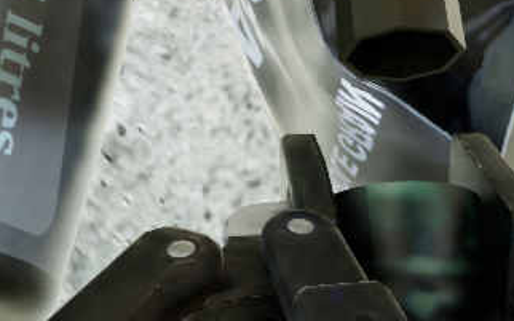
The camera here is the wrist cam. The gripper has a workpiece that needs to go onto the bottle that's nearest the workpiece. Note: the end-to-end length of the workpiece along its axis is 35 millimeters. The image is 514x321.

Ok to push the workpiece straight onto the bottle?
No. Shift the workpiece 4.0 mm to the right and 5.3 mm toward the viewer. Then push it straight on.
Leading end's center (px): (397, 206)
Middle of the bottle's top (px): (401, 55)
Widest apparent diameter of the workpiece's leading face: 164 px
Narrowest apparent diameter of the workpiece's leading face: 46 px
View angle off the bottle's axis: 64°
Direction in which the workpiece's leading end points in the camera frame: [0.00, -0.86, 0.52]
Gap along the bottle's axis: 29.2 mm
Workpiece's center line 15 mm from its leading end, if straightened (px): (406, 288)
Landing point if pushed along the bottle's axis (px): (383, 68)
